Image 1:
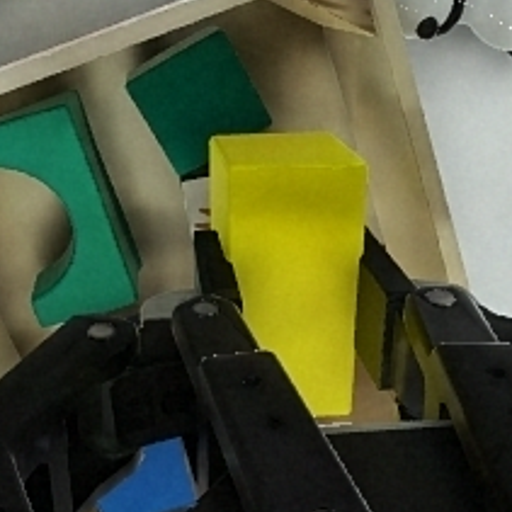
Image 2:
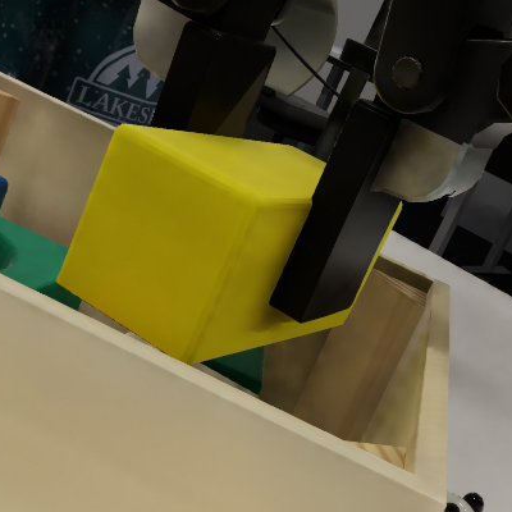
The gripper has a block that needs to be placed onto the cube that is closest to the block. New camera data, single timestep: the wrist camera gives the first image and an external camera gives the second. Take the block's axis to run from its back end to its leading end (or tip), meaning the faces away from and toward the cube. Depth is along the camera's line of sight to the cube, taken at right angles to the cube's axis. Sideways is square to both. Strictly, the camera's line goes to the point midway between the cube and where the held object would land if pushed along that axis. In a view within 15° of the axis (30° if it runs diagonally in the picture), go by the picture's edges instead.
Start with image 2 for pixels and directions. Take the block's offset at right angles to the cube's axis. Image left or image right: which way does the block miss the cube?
Image right

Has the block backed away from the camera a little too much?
No

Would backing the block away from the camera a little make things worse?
No

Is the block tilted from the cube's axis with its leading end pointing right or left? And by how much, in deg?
1° right

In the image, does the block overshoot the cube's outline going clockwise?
Yes.

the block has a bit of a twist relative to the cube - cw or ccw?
cw

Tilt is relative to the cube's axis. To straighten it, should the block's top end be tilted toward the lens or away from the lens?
Away from the lens, 2 degrees.
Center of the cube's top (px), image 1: (245, 223)
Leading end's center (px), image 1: (268, 249)
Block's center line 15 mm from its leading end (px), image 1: (278, 274)
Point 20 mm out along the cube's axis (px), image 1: (256, 248)
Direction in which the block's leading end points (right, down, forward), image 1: [-0.03, -0.33, 0.94]
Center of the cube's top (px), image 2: (169, 376)
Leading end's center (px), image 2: (214, 306)
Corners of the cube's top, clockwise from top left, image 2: (62, 353), (138, 326), (265, 397), (207, 436)
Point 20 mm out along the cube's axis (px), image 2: (209, 284)
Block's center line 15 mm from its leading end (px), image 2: (244, 233)
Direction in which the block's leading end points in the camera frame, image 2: [-0.38, 0.87, 0.31]
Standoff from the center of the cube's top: 0.017 m
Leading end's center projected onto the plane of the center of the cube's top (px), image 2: (179, 386)
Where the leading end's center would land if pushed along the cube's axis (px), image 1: (257, 228)

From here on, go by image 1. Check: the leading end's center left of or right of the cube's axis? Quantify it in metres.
0.003 m right

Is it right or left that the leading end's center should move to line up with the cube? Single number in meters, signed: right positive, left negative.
-0.003
